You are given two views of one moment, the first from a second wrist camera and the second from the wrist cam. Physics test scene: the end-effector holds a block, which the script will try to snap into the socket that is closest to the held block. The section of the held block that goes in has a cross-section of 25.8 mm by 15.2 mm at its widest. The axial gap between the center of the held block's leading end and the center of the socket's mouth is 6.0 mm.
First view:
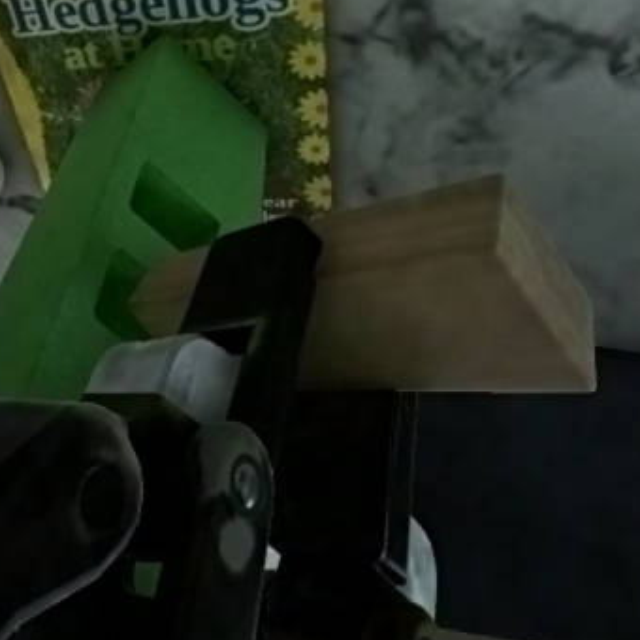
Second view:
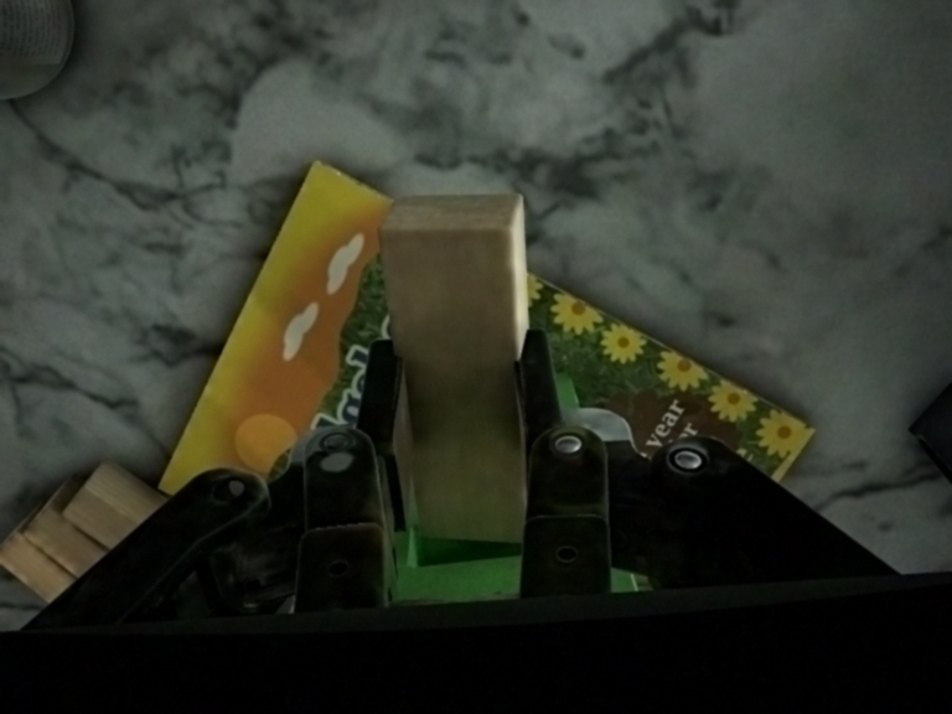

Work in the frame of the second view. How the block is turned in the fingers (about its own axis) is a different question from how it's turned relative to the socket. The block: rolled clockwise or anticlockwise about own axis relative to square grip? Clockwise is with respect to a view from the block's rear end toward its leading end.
Clockwise
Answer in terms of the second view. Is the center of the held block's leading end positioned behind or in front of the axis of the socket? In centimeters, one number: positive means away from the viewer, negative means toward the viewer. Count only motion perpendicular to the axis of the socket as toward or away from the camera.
-0.28
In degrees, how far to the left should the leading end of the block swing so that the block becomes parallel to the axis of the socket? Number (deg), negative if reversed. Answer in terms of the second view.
-1.0
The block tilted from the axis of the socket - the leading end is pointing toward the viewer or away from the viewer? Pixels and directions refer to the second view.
Away
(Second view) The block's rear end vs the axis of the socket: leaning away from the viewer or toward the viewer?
Toward
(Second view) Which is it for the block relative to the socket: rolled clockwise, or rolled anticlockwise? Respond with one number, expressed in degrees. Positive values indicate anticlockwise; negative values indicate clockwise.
-12.0
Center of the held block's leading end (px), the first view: (174, 322)
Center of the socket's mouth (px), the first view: (153, 317)
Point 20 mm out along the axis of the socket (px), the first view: (217, 285)
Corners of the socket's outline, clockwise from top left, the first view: (115, 242), (206, 316), (194, 396), (91, 317)
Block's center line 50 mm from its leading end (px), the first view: (372, 292)
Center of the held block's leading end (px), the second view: (479, 519)
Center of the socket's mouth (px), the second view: (475, 538)
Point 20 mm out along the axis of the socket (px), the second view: (464, 459)
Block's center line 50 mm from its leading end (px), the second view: (457, 330)
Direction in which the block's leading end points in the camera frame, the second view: [0.09, 0.85, 0.52]
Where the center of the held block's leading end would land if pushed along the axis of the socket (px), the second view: (482, 543)
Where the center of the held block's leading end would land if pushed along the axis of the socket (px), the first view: (156, 331)
